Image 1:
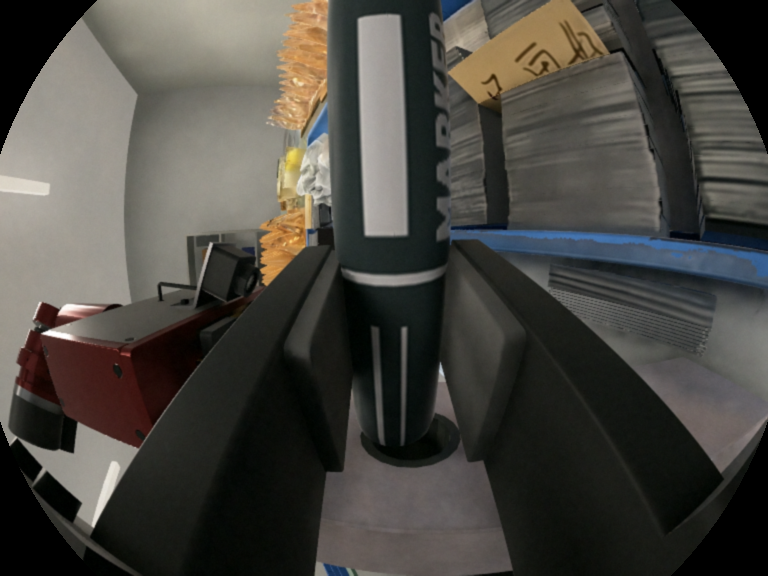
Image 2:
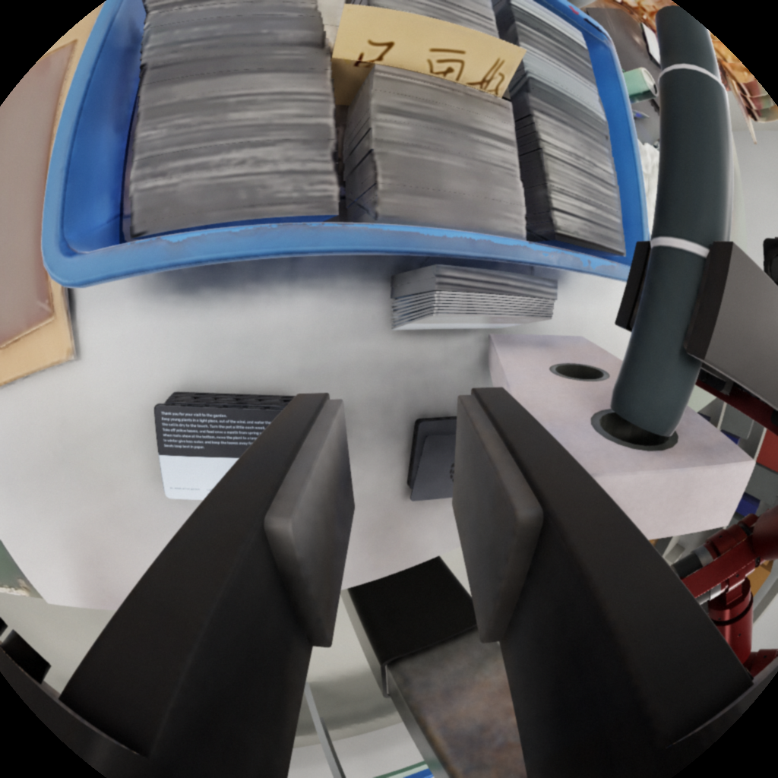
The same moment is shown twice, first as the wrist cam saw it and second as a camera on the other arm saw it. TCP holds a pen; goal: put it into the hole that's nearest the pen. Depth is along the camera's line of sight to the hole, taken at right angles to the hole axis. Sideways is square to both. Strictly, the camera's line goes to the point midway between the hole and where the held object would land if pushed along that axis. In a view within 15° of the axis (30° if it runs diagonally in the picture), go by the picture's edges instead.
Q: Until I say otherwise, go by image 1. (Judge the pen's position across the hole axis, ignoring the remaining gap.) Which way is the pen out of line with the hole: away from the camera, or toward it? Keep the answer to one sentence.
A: It is out of line away from the camera.

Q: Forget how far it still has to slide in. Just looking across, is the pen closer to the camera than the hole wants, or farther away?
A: farther away

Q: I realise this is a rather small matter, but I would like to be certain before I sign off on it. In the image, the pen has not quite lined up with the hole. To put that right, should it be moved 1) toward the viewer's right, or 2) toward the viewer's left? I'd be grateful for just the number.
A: 1

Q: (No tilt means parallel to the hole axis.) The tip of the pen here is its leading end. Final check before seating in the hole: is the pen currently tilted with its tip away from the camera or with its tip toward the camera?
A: It is tilted with its tip 15° away from the camera.
